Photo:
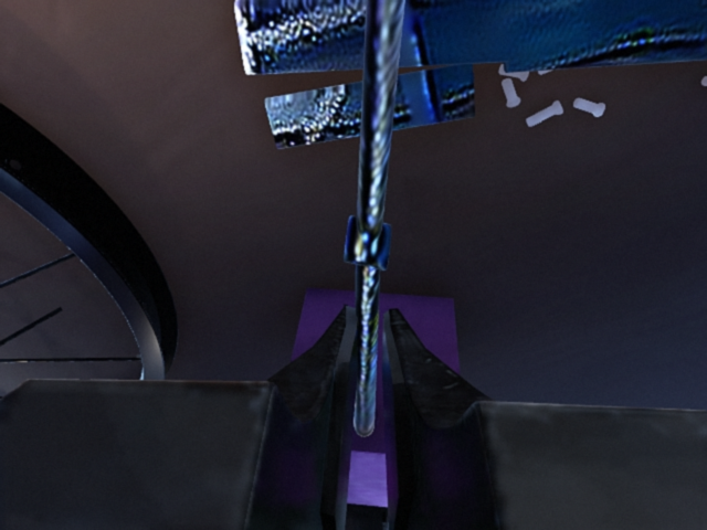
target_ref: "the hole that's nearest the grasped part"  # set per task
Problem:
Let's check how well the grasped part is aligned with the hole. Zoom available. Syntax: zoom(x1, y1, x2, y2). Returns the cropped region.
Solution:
zoom(300, 370, 430, 500)
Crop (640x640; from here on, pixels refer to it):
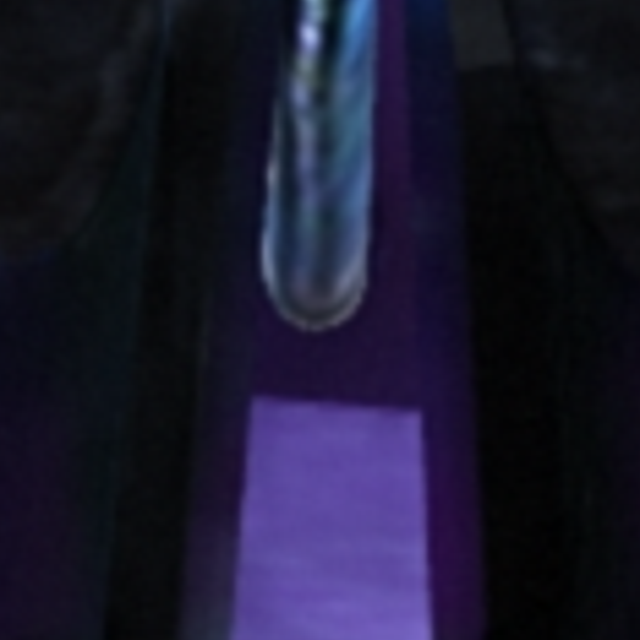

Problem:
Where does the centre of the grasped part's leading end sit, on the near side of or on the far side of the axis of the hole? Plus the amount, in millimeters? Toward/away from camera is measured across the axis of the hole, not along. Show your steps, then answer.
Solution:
Leading end at [315, 274], hole at [321, 235]
Gap along the axis ≈ 5.5 mm
Pushed straight in, it lands at [313, 308]
Its miss has a component of 73.3 px to the near side
Scale that way ≈ 11.55 px/mm
Offset = 73.3 / 11.55 = 6.3 mm
So: 6.3 mm to the near side

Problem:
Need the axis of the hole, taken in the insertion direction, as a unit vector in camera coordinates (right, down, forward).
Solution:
[-0.01, 0.73, 0.68]

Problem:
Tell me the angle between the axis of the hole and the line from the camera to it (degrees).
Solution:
29

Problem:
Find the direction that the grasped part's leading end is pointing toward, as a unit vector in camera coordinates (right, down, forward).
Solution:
[-0.02, 0.73, 0.69]
